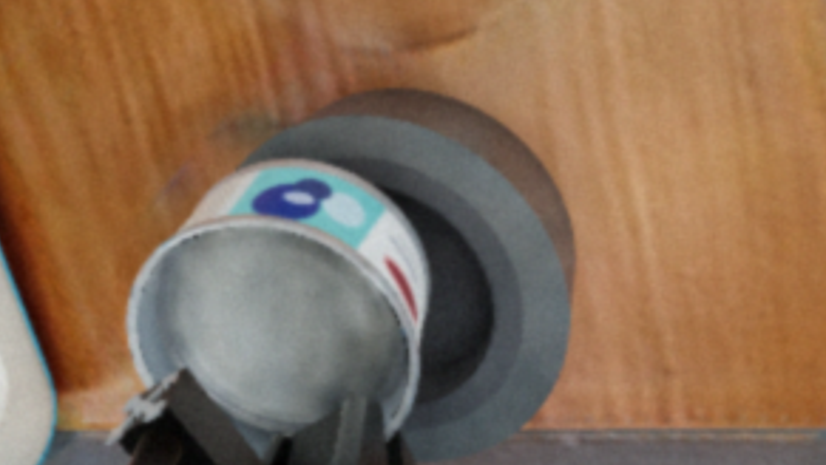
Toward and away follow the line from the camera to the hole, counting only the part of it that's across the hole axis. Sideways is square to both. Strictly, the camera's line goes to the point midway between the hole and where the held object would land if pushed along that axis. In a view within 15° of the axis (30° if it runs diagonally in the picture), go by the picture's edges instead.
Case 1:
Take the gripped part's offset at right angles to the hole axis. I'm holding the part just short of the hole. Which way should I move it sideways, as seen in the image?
Right.

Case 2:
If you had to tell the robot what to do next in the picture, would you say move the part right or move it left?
I'd say move it right.

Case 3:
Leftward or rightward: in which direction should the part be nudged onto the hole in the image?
Rightward

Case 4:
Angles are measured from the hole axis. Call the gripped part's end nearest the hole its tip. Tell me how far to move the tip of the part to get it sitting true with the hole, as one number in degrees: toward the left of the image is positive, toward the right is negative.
-10°

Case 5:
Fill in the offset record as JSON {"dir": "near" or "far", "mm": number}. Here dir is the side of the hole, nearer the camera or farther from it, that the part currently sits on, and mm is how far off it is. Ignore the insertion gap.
{"dir": "near", "mm": 2.5}

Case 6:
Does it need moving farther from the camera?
Yes.

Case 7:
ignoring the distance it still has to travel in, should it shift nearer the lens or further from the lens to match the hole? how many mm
further from the lens, 2.5 mm
